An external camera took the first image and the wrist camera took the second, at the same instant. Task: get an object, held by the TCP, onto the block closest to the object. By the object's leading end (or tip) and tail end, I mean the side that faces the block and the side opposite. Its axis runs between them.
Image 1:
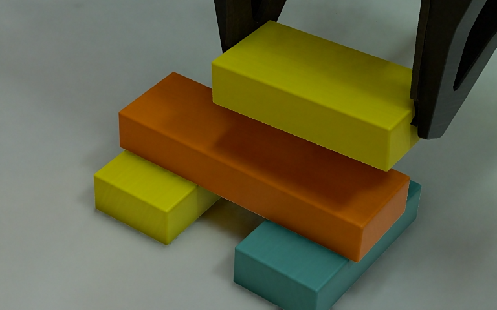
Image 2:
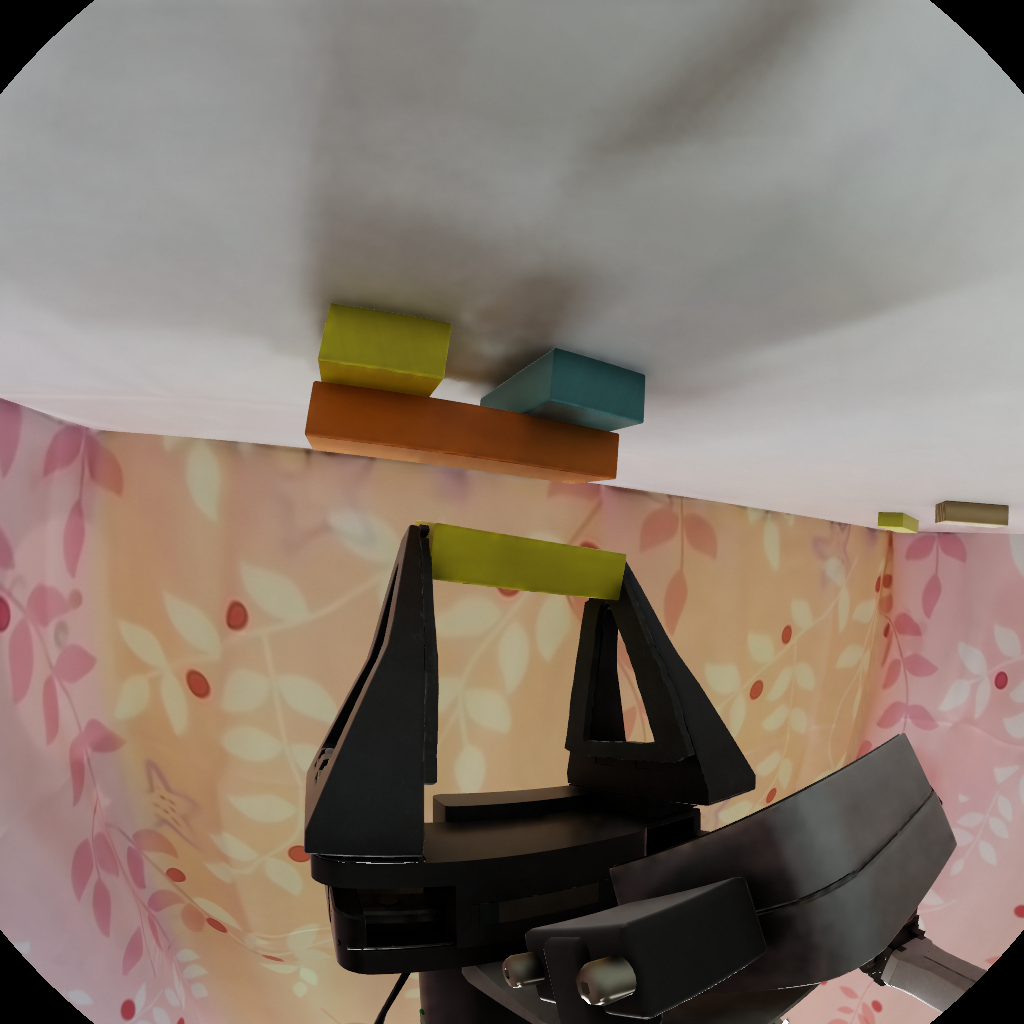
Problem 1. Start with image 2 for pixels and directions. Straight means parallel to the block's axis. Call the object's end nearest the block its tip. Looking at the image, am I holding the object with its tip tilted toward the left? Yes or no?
No

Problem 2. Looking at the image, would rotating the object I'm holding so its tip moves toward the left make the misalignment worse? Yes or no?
No

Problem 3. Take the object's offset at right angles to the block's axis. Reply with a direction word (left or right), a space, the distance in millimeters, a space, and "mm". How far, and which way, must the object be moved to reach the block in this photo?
left 19 mm

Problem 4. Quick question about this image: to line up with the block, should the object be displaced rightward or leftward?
It should be displaced leftward.

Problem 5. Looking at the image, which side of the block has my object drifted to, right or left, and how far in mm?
Right, 19 mm

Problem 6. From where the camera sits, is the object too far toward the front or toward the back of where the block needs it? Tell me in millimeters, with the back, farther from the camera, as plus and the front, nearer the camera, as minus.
+5 mm

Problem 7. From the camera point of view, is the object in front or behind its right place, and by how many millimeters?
Behind, 5 mm
